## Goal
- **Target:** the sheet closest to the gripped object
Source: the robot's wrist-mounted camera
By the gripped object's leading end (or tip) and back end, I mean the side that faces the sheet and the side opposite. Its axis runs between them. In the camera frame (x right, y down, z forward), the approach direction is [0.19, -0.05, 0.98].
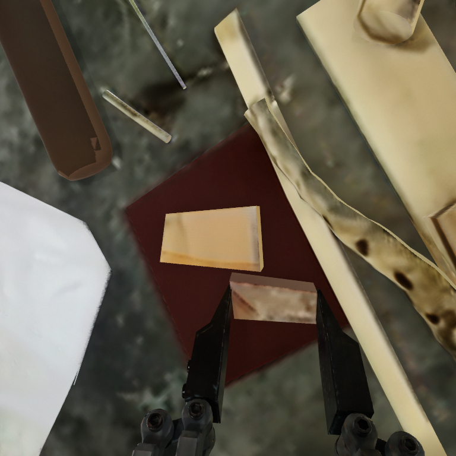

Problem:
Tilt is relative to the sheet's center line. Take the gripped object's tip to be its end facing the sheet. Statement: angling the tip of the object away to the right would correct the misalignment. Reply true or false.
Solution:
true
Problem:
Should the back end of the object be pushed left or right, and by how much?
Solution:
Left, 5°
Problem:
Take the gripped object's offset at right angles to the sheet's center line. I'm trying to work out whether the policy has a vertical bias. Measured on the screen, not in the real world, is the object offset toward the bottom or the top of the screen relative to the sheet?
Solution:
Bottom
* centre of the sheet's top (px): x=227, y=261
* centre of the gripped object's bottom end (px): x=272, y=292
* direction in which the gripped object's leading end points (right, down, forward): [0.11, -0.17, 0.98]
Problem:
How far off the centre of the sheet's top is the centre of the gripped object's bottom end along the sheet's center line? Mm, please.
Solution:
Hard to tell from nearly end-on: probably 2 to 22 mm. A side view would settle it.
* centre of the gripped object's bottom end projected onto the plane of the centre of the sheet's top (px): x=273, y=288
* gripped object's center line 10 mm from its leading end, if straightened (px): x=271, y=297
